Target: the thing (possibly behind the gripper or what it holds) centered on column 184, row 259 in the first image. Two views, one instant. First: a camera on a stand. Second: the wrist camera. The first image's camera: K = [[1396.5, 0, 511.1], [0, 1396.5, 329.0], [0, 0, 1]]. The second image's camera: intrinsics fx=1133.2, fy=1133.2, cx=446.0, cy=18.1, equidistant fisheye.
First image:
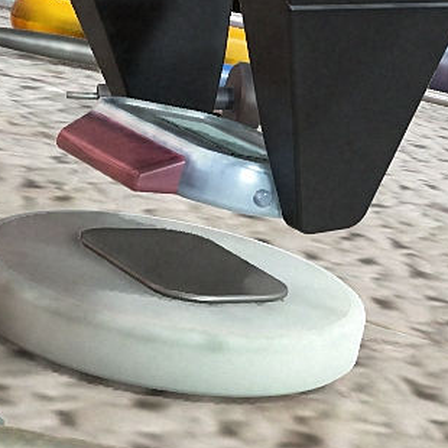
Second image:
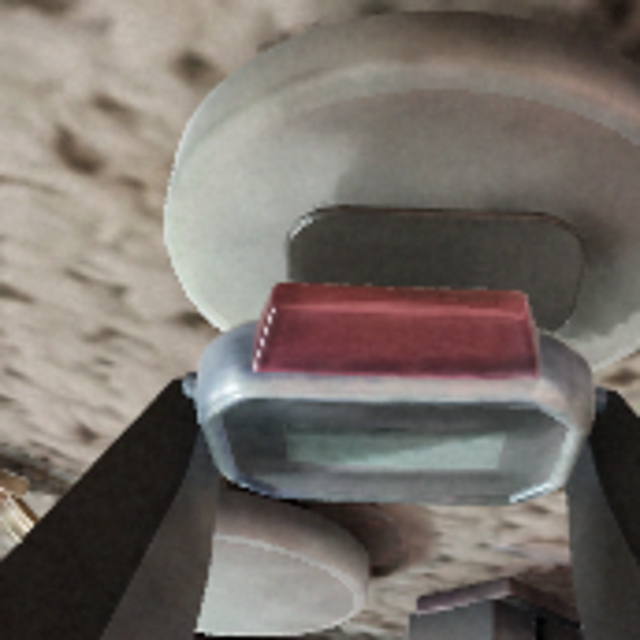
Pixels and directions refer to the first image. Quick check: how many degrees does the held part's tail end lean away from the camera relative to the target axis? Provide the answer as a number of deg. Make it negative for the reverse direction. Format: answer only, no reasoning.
+3
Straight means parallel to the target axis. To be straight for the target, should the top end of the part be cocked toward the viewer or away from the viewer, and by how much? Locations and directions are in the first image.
Toward the viewer, 3°
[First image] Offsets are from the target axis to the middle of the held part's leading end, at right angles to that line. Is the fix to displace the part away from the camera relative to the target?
Yes
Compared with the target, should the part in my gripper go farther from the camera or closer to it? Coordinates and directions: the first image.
It should go farther from the camera.
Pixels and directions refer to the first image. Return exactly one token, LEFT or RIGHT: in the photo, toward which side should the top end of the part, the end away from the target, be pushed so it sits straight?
LEFT
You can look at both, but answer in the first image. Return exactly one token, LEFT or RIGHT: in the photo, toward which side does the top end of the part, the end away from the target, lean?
RIGHT
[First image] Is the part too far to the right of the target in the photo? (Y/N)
Y
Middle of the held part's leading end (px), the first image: [210, 186]
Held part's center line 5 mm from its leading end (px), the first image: [219, 152]
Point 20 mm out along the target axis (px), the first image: [210, 126]
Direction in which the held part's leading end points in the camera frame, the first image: [-0.30, 0.93, 0.21]
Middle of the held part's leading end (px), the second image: [395, 384]
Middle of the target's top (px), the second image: [434, 284]
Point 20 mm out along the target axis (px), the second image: [432, 461]
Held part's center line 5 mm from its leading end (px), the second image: [394, 433]
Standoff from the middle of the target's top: 12 mm
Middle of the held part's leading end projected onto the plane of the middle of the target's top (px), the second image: [399, 279]
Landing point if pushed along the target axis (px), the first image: [194, 268]
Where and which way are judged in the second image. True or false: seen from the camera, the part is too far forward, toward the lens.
True
